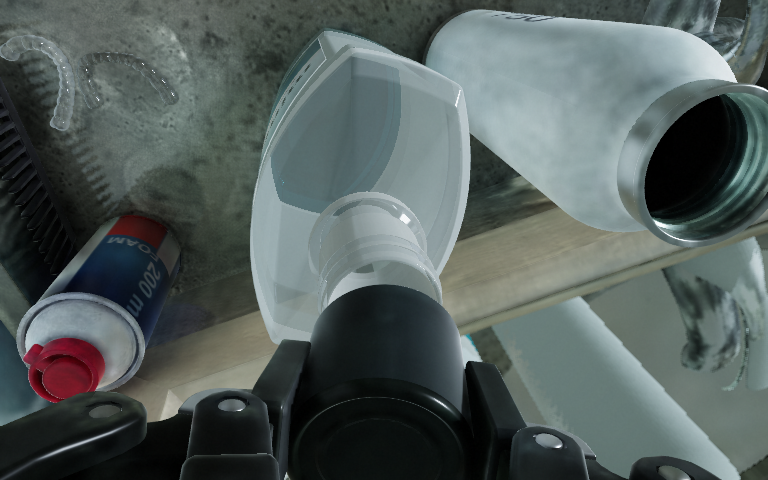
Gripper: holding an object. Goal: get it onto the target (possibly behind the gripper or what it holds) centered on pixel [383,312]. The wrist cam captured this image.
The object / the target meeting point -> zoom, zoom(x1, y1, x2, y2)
zoom(250, 170, 560, 480)
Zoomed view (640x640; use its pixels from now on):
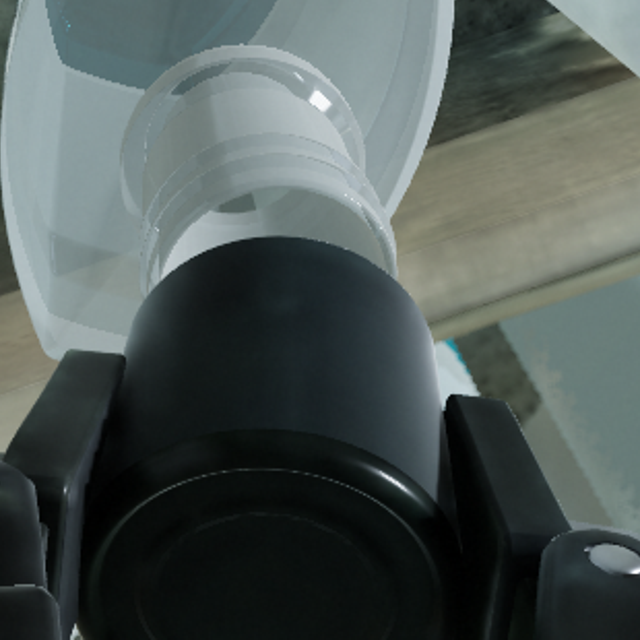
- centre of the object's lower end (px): (279, 368)
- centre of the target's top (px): (275, 293)
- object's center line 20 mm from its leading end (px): (273, 468)
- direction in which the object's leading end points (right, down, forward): [0.04, -0.41, 0.91]
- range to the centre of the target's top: 15.7 cm
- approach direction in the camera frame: [-0.14, -0.41, 0.90]
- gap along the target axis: 6 mm
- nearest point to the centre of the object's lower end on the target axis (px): (282, 319)
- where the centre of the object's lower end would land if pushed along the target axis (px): (273, 341)
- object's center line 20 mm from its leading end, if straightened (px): (304, 467)
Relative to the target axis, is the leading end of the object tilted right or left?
right
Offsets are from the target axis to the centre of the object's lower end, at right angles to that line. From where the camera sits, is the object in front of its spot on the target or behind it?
behind
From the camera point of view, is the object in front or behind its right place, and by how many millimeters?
Behind, 8 mm
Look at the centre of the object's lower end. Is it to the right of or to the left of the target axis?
left
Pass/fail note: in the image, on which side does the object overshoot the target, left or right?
Left
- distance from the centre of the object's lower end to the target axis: 8 mm
